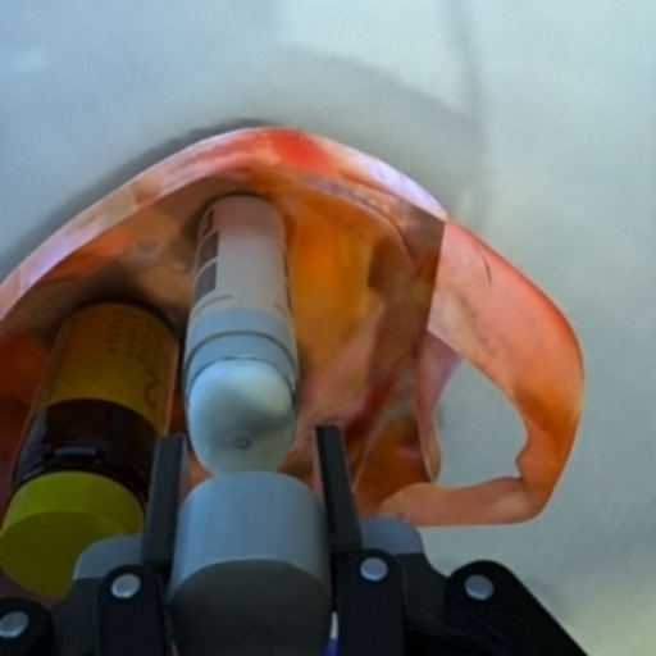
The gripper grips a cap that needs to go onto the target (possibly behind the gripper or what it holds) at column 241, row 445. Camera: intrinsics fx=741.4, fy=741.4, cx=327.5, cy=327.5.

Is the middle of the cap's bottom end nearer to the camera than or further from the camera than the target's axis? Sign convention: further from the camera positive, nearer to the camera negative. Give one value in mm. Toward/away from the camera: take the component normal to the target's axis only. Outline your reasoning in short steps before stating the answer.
Leading end at [253, 542], target at [241, 445]
Gap along the axis ≈ 31.9 mm
Pushed straight on, it lands at [252, 439]
Its miss has a component of 5.1 px nearer to the camera
Scale that way ≈ 2.93 px/mm
Offset = 5.1 / 2.93 = 1.7 mm
Answer: -1.7
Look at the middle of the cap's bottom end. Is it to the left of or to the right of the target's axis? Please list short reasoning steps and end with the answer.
Leading end at [253, 542], target at [241, 445]
Gap along the axis ≈ 31.9 mm
Pushed straight on, it lands at [252, 439]
Its miss has a component of 11.7 px to the right
Scale that way ≈ 4.0 px/mm
Offset = 11.7 / 4.0 = 2.9 mm
Answer: right
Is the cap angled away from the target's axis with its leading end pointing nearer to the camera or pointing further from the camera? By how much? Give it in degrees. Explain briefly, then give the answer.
If it were straight, the cap would be seen about 51° from end-on
It's seen about 52° from end-on
Its back end leans 52 - 51 = 1° further from the camera, so its leading end points nearer to the camera
Answer: nearer, 1°
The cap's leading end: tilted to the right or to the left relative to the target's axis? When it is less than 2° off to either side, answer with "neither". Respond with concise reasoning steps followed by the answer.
Leading end at [253, 542]
20 mm back along its center line: [252, 626]
If it were straight, that would be at [253, 625]
The difference has a component of 1.3 px to the left
At about 5.19 px/mm, that's 1.3 / 5.19 = 0.3 mm
Its back end leans asin(0.3 / 20) = 1° that way, so its leading end points to the right
Answer: neither
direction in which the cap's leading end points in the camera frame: [-0.07, -0.58, 0.81]
